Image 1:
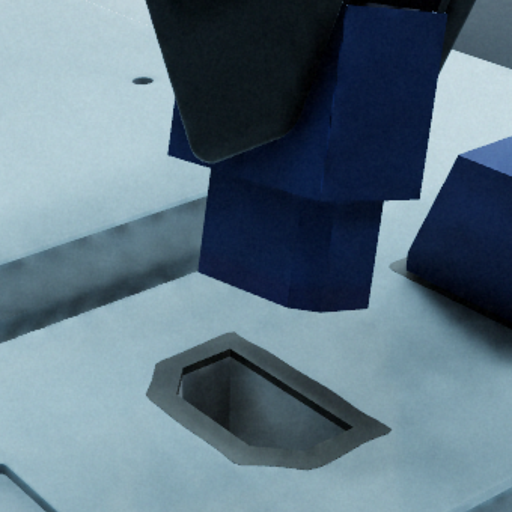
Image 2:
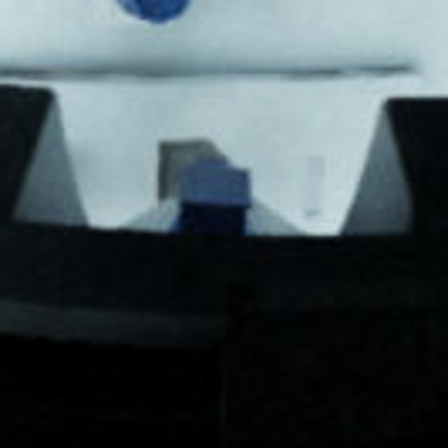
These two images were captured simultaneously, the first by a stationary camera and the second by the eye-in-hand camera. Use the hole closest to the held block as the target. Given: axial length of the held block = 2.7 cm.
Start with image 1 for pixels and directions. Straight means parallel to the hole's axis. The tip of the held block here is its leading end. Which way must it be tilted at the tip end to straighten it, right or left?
right
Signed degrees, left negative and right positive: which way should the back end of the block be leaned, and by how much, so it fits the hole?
-6°
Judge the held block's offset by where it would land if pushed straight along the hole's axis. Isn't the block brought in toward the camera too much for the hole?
Yes
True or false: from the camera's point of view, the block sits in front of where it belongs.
True
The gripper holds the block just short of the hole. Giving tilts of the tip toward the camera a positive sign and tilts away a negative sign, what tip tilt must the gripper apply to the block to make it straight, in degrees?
-16°
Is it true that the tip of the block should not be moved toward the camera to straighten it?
Yes
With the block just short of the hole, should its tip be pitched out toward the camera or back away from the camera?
Back away from the camera
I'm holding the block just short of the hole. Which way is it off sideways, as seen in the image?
Right.
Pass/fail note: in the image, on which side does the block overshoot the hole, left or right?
Right
